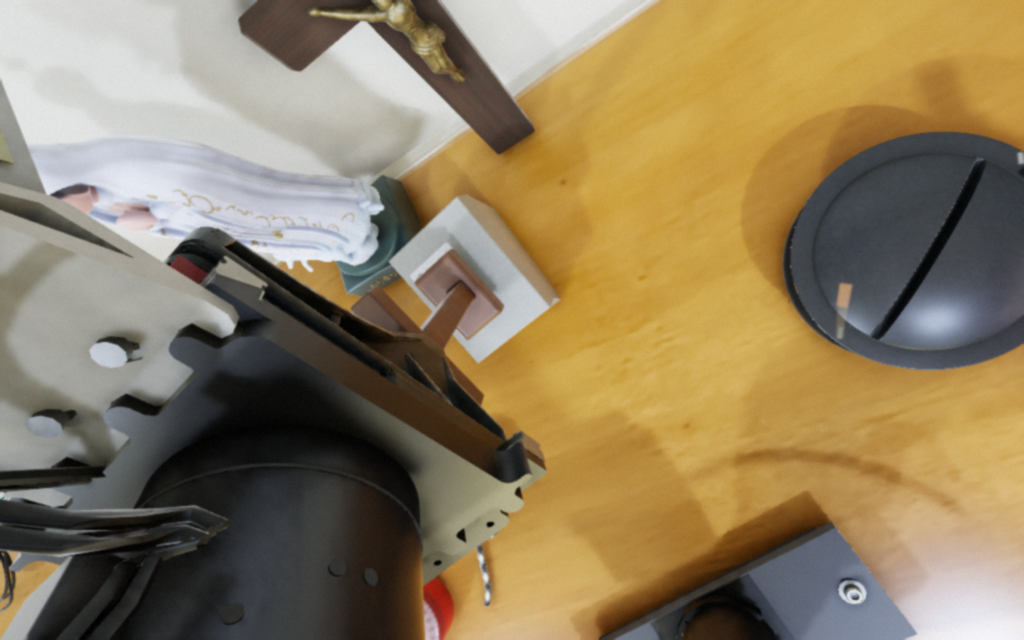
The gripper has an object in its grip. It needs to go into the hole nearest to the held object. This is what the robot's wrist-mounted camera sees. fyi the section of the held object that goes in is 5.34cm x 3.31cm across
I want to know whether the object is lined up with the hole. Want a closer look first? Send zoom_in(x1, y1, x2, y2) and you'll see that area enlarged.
zoom_in(340, 180, 560, 400)
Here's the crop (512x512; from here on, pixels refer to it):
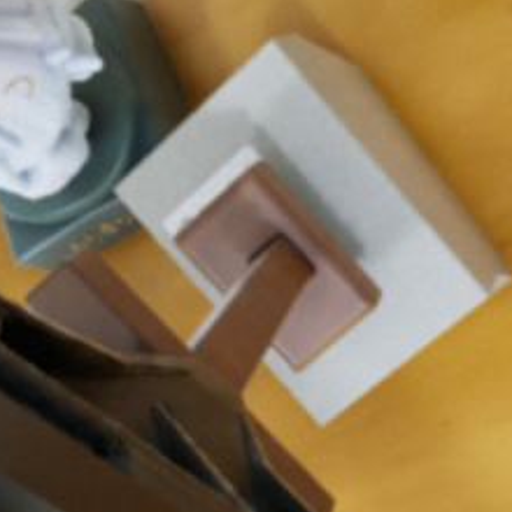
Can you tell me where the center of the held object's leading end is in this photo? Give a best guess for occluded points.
(283, 261)
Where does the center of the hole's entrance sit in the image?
(269, 260)
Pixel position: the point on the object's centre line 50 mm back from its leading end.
(246, 308)
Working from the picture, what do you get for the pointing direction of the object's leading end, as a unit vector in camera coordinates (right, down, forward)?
[0.09, -0.29, 0.95]
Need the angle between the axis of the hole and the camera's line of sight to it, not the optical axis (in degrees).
22 degrees
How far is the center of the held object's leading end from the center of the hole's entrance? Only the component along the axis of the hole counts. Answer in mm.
25.8 mm
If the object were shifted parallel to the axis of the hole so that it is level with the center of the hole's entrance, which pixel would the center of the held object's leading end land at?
(305, 242)
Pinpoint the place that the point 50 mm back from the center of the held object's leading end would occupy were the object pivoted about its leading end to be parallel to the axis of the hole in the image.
(229, 308)
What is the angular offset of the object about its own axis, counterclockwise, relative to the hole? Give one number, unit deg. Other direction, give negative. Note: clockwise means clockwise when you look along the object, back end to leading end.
1
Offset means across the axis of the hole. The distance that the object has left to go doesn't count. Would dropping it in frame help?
Yes
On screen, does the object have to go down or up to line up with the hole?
Down
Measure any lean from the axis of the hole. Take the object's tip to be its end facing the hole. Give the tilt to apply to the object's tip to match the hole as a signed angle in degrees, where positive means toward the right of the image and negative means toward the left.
+5°
